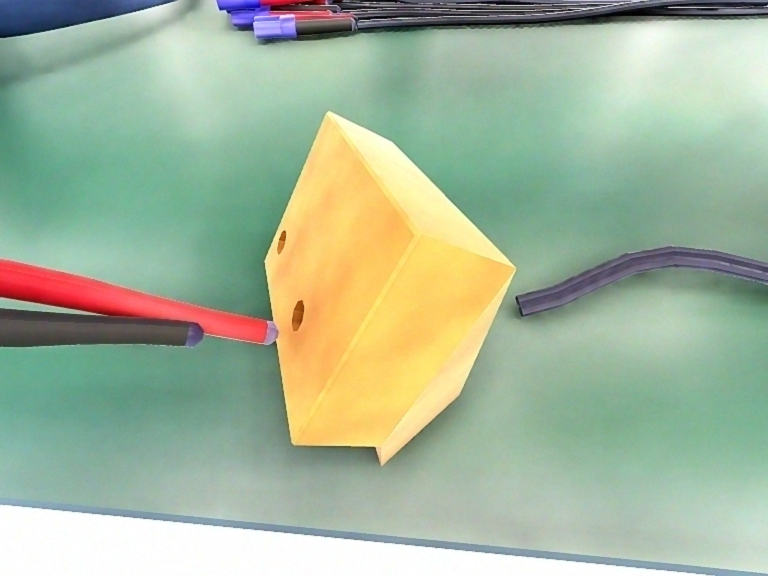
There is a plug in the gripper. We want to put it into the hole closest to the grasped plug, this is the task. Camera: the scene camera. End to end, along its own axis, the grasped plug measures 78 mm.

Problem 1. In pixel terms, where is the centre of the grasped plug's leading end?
(277, 334)
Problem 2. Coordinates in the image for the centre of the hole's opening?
(297, 315)
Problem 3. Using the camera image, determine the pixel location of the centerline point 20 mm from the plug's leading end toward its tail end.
(177, 320)
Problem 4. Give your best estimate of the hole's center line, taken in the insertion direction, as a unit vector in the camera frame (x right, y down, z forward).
[0.83, 0.22, 0.51]
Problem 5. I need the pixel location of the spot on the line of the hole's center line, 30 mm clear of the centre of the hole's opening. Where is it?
(149, 287)
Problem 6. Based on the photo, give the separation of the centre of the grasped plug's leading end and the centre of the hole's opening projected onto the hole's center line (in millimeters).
4.0
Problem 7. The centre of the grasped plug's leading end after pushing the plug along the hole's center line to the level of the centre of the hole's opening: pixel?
(295, 336)
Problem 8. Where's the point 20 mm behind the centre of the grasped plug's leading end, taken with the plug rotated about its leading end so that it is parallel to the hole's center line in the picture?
(178, 318)
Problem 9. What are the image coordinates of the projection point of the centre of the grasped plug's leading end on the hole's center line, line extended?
(280, 312)
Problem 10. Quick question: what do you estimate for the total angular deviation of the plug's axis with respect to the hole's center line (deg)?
1
